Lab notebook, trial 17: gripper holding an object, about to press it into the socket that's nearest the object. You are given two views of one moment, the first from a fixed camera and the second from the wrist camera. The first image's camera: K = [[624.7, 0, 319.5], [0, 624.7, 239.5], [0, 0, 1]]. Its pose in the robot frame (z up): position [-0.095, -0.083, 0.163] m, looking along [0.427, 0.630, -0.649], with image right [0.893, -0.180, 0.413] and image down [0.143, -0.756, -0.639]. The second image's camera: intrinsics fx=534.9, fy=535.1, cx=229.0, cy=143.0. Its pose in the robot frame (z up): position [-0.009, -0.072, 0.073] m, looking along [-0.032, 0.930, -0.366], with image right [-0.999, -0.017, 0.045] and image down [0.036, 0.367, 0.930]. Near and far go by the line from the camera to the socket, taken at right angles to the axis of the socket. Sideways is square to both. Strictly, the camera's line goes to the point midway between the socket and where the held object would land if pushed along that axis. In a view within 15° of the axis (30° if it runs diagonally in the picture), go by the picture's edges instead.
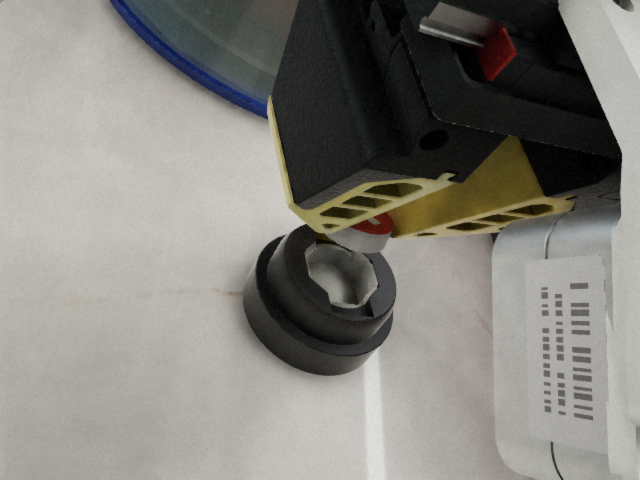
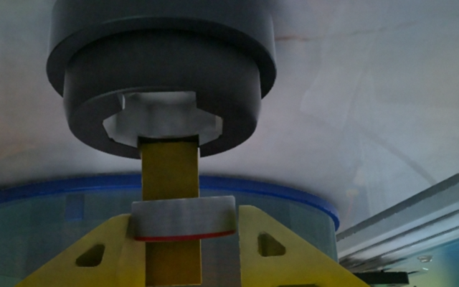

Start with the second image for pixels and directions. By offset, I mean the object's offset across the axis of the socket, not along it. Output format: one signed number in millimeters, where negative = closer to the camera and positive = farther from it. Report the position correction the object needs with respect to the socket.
-2.6
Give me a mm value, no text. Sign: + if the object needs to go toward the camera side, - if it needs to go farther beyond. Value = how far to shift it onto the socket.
2.6
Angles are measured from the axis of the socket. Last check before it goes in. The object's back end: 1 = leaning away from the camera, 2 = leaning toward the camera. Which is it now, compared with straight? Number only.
1
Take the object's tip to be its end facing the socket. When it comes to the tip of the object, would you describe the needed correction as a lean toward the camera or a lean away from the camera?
Away
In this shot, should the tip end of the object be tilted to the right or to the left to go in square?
It should be tilted to the right.
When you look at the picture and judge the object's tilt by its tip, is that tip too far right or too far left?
The tip is too far left.
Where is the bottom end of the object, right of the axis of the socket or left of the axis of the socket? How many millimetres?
4.2 mm right
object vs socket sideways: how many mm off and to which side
4.2 mm, right
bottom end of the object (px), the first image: (352, 233)
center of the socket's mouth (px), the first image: (343, 272)
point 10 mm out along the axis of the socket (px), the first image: (357, 253)
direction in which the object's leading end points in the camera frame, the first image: [-0.33, 0.83, 0.46]
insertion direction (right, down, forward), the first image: [-0.41, 0.64, 0.65]
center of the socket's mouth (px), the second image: (163, 126)
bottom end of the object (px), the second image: (183, 198)
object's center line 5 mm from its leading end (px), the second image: (184, 222)
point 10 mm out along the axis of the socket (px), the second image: (163, 169)
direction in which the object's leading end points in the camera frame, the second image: [-0.06, -0.99, 0.09]
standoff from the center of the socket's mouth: 15.7 mm
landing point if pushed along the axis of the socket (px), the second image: (182, 131)
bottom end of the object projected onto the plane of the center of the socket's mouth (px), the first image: (330, 264)
